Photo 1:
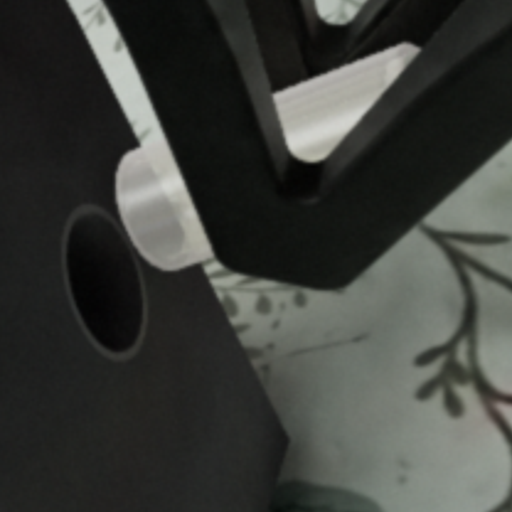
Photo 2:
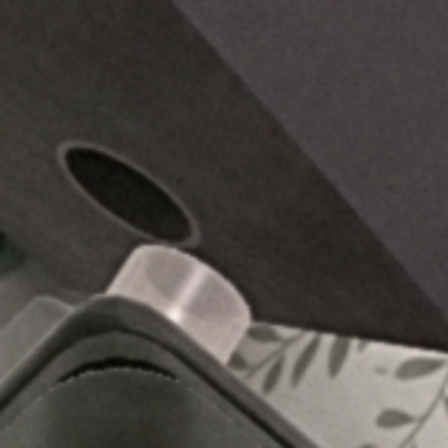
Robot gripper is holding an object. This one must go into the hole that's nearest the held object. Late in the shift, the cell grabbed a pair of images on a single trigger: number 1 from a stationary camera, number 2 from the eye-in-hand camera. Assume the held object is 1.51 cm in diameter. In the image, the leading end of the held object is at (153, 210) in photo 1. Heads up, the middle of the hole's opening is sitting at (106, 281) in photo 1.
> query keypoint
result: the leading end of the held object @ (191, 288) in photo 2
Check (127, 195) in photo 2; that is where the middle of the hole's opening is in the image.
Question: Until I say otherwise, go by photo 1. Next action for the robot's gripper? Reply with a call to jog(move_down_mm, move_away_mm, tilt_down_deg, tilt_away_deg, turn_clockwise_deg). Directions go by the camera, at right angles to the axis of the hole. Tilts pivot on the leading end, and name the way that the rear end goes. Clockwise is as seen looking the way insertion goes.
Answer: jog(6.5, -10.7, 3, 5, 0)
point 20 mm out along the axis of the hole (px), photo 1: (264, 239)
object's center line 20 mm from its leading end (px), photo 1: (297, 156)
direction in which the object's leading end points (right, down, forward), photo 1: [-0.78, 0.30, 0.55]
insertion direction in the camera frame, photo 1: [-0.84, 0.25, 0.48]
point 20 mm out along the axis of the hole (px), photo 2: (25, 346)
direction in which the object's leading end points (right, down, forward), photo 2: [0.49, -0.76, 0.43]
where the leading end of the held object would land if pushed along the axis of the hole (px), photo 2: (205, 266)
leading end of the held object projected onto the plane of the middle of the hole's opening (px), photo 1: (131, 216)
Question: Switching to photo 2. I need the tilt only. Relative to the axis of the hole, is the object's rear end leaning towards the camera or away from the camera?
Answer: towards
